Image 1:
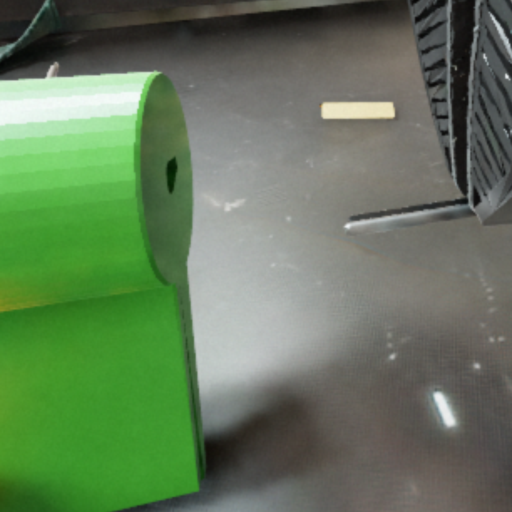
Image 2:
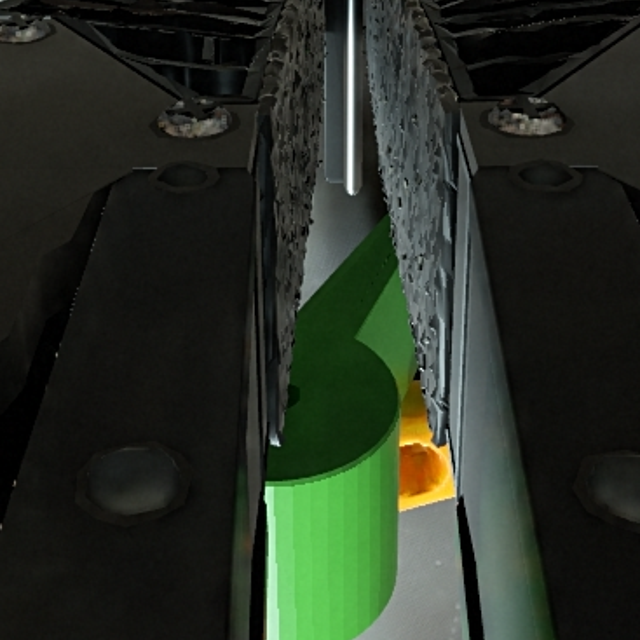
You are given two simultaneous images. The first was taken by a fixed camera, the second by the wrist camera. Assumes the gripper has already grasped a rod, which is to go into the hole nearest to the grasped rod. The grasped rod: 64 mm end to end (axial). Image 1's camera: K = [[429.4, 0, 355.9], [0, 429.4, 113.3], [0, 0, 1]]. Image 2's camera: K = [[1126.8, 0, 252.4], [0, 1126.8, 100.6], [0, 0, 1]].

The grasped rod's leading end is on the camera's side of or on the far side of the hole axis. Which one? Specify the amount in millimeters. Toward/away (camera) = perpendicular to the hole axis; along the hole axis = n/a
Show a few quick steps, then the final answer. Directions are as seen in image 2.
Image 2: leading end at [343, 190], hole at [272, 392]
Image 1: leading end at [343, 226], hole at [172, 175]
Let g be the gap along the axis, d the offset away from image 2's camera, and s the offset to the right in image 2
s ≈ 10.2 mm
In image 2 it looks 26.2 mm out along the axis: 0.78 g + 0.62 d - 0.02 s = 26.2
In image 1 it looks 11.8 mm across the axis (down is positive): 0.8 d + 0.59 s = 11.8
Solving: g = 28.1 mm, d = 7.2 mm
=> Far side, 7.2 mm

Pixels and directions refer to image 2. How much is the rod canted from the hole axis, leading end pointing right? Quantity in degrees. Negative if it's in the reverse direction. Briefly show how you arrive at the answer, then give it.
Leading end at [343, 190]
20 mm back along its center line: [343, 54]
If it were straight, that would be at [342, 52]
The difference has a component of 1.0 px right
At about 7.83 px/mm, that's 1.0 / 7.83 = 0.1 mm
Its back end leans asin(0.1 / 20) = 0° that way
=> 0
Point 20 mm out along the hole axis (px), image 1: [289, 162]
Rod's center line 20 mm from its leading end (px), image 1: [453, 209]
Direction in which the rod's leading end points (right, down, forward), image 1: [-0.98, 0.11, -0.17]
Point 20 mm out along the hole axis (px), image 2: [268, 271]
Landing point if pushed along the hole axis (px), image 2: [343, 360]
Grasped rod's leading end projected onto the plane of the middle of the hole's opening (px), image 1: [171, 250]

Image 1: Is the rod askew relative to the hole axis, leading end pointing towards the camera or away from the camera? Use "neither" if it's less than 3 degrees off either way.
neither
